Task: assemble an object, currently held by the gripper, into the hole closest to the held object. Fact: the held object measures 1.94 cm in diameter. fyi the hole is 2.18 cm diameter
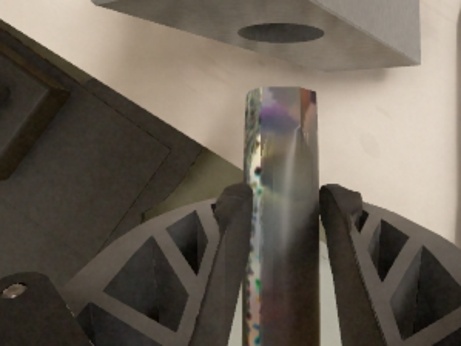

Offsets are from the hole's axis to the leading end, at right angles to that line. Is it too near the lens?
No
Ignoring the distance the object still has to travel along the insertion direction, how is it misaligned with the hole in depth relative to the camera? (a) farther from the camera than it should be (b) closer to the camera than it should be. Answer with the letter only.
a
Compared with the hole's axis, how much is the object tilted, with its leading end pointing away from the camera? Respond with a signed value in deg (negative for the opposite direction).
+3
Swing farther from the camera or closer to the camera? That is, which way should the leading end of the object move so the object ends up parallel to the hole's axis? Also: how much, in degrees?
3 deg closer
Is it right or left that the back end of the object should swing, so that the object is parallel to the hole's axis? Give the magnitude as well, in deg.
0 deg
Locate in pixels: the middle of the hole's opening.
[281, 34]
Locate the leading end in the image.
[281, 91]
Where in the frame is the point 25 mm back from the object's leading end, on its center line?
[281, 189]
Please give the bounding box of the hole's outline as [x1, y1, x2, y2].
[237, 23, 324, 43]
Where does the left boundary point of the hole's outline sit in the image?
[237, 33]
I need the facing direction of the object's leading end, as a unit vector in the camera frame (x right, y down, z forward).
[-0.01, -0.99, 0.13]
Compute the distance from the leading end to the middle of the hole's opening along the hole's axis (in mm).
13.9
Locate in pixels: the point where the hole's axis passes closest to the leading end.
[281, 89]
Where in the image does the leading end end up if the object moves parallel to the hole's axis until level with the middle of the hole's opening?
[281, 38]
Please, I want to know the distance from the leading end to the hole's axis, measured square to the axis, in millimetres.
5.6
